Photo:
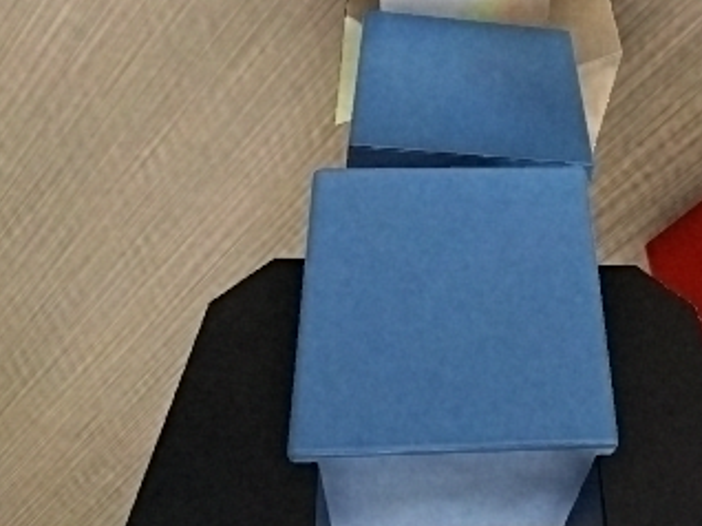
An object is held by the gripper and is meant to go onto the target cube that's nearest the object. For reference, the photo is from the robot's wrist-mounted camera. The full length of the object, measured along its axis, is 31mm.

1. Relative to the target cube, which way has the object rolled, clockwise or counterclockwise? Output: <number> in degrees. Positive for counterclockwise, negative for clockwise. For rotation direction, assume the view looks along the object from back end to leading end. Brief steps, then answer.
Across its leading end, its midline runs from [323, 233] to [572, 230]
Matched to the target cube, that would run from [322, 227] to [570, 237]
So it's rolled about 6° counterclockwise
=> 6

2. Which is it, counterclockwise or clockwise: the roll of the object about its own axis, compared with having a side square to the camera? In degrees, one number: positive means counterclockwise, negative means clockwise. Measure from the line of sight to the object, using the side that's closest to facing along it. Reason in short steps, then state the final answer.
Across its leading end, its midline runs from [323, 233] to [572, 230]
Square to the camera, that would run from [323, 235] to [572, 229]
So it's rolled about 1° clockwise
=> -1

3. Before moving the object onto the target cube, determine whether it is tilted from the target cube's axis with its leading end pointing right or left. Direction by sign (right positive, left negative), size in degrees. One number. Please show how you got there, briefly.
Leading end at [449, 232]
30 mm back along its center line: [452, 490]
If it were straight, that would be at [447, 456]
The difference has a component of 4.2 px right
At about 10.05 px/mm, that's 4.2 / 10.05 = 0.4 mm
Its back end leans asin(0.4 / 30) = 1° that way, so its leading end points left
=> -1

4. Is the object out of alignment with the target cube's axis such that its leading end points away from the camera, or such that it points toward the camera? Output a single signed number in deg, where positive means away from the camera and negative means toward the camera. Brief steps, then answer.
If it were straight, the object would be seen about 46° from end-on
It's seen about 60° from end-on
Its back end leans 60 - 46 = 14° away from the camera, so its leading end points toward the camera
=> -14

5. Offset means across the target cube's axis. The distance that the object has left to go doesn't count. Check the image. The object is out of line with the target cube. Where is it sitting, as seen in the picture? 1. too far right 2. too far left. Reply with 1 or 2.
2

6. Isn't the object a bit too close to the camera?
Yes

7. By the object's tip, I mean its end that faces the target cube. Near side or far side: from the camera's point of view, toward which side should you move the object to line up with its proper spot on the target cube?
Far side
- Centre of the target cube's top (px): [458, 241]
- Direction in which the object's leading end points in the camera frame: [-0.05, -0.77, 0.64]
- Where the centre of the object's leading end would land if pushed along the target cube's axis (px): [449, 202]
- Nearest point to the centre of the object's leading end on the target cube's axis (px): [458, 271]
